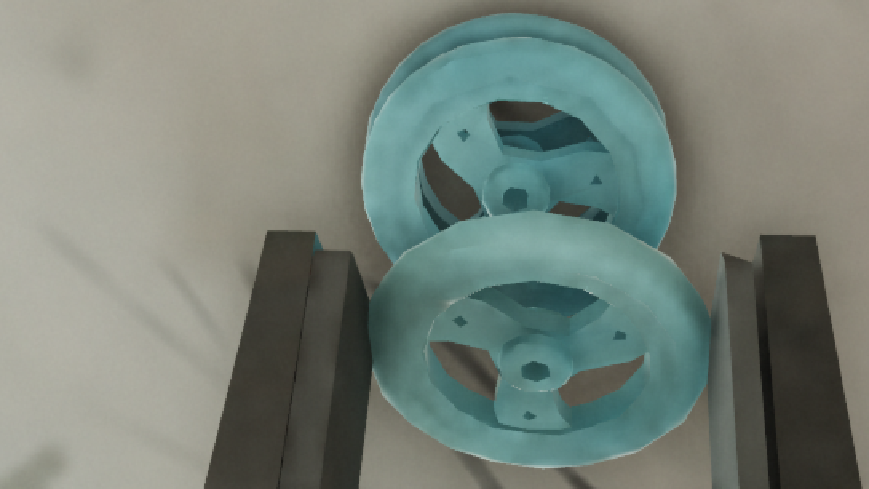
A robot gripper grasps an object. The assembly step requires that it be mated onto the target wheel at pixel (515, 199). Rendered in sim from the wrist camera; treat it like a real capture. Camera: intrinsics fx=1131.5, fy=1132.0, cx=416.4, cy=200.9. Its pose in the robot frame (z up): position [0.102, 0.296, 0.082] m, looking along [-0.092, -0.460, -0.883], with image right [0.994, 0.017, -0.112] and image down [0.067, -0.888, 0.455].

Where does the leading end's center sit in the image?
(537, 329)

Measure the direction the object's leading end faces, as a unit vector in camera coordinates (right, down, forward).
[0.12, -0.65, 0.75]

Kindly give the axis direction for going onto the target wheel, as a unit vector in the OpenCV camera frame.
[0.11, -0.46, 0.88]

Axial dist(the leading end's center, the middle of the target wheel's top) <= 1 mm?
No

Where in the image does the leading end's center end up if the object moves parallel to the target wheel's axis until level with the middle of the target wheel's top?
(539, 266)

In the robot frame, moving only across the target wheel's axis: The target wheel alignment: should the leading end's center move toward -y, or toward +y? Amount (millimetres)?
7.2 mm +y

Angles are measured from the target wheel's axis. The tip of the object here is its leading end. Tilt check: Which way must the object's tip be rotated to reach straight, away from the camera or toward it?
The tip must be rotated 13° away from the camera.

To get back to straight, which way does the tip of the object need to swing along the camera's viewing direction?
Away from the camera

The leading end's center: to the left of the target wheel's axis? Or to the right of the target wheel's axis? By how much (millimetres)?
2.6 mm right

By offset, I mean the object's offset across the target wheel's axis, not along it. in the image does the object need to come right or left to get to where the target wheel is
left

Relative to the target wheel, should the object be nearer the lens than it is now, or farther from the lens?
Nearer

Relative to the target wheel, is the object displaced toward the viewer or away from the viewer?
Away from the viewer

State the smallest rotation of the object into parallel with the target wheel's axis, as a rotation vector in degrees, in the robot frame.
[-14, 0, 0]

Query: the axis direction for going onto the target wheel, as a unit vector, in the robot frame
[0.00, 0.00, -1.00]

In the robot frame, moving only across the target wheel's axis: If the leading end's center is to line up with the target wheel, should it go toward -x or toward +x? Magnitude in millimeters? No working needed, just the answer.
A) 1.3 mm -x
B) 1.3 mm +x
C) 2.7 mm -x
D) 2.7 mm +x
C
